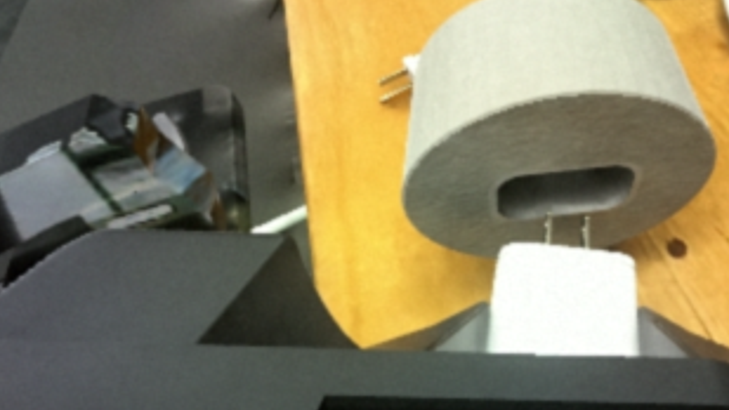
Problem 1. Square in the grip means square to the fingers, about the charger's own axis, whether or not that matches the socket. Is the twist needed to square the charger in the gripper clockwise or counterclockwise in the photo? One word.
counterclockwise

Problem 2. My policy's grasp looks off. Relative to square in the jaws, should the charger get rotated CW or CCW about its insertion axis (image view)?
CCW

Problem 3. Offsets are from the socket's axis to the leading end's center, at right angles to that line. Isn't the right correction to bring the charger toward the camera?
Yes

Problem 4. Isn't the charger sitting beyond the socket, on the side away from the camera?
Yes

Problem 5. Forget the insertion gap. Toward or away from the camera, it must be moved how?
Toward the camera

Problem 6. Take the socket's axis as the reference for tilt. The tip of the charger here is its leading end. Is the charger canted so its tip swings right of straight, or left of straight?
Right

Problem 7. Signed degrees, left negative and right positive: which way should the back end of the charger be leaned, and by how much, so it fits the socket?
+11°

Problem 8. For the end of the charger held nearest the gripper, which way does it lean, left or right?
left

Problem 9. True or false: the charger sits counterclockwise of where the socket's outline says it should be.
False.

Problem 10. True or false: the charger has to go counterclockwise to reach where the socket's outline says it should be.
True.
